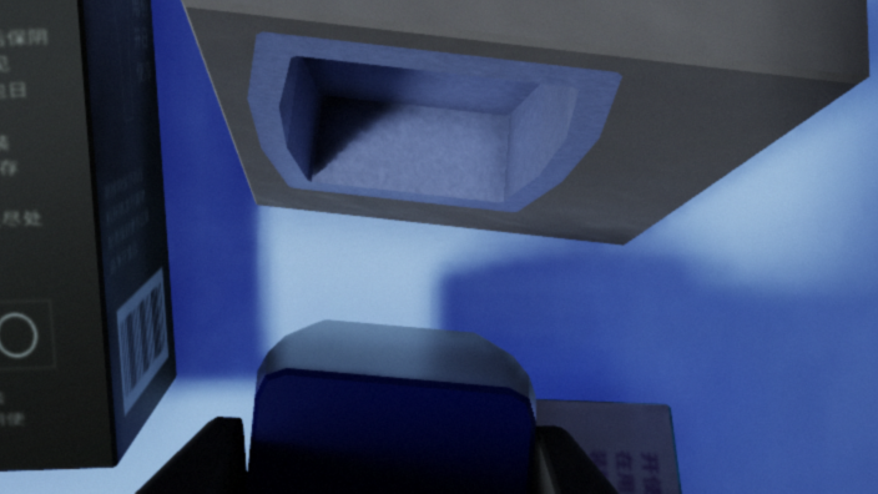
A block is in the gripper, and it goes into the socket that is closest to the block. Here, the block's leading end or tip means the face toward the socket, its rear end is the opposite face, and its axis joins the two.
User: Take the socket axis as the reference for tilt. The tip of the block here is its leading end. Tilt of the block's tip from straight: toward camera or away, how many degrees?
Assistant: Toward, 12°

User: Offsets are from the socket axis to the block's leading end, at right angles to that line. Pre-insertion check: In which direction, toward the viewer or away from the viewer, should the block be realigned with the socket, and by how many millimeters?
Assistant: Away from the viewer, 2.0 mm

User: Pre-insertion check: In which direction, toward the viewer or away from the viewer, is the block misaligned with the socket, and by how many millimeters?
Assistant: Toward the viewer, 2.0 mm
